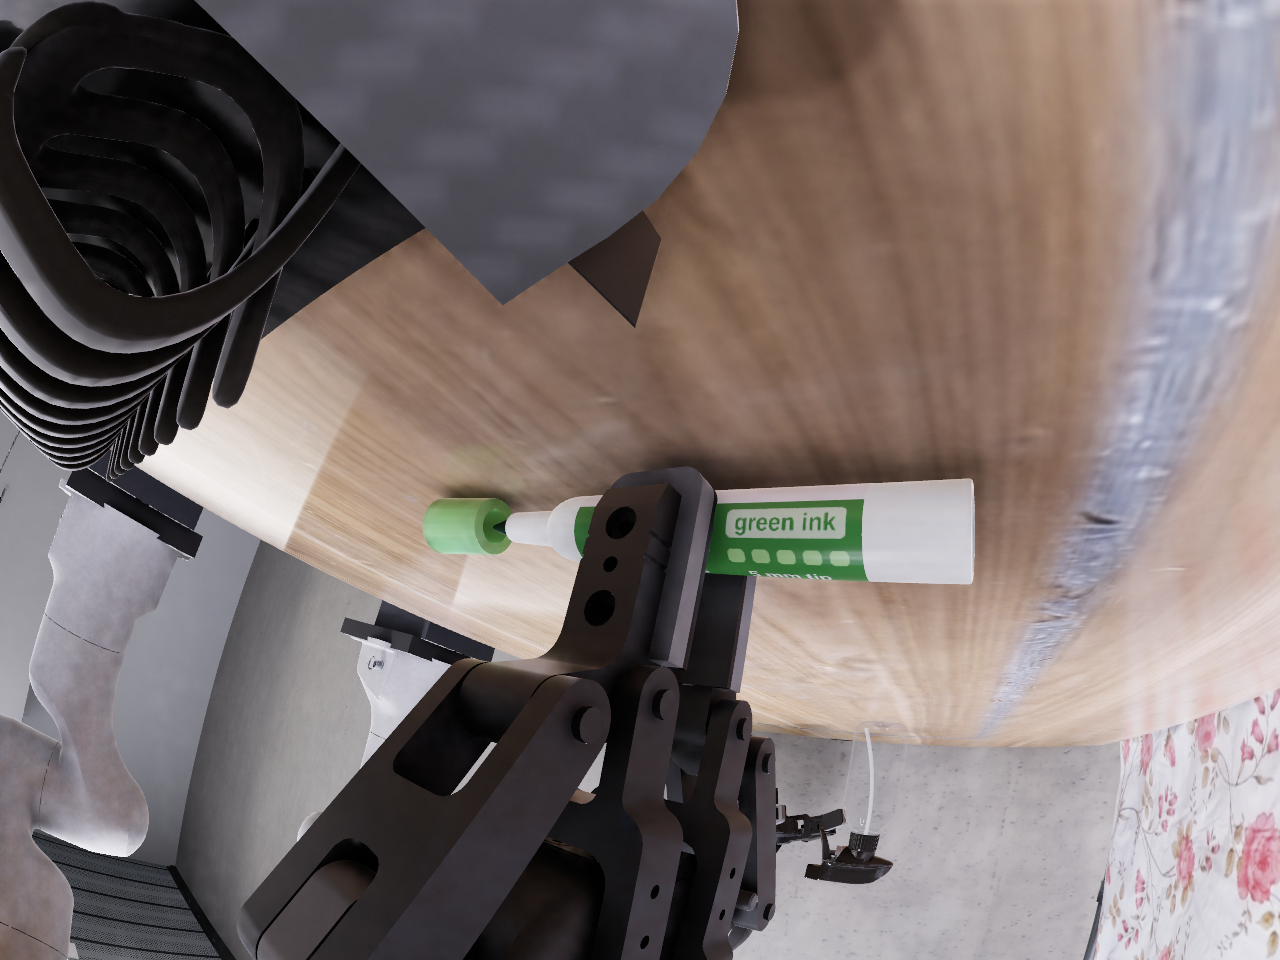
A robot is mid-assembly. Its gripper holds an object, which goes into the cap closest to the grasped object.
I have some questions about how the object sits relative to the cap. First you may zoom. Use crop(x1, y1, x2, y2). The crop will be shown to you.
crop(430, 450, 580, 600)
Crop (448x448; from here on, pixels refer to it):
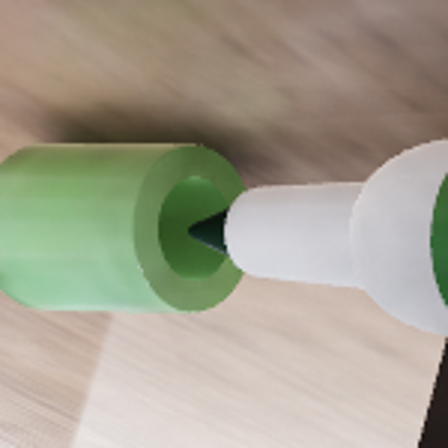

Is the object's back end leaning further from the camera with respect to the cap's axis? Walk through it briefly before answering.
Leading end at [200, 230]
20 mm back along its center line: [353, 235]
If it were straight, that would be at [363, 232]
The difference has a component of 9.3 px nearer to the camera
At about 7.69 px/mm, that's 9.3 / 7.69 = 1.2 mm
Its back end leans asin(1.2 / 20) = 3° that way, so its leading end points further from the camera
Answer: no

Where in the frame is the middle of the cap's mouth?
[195, 229]

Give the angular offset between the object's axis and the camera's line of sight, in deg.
40

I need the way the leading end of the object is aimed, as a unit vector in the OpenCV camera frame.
[-0.82, 0.04, 0.57]

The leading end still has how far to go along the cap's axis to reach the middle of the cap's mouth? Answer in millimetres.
1.1 mm

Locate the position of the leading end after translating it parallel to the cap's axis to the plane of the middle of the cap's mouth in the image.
[192, 230]
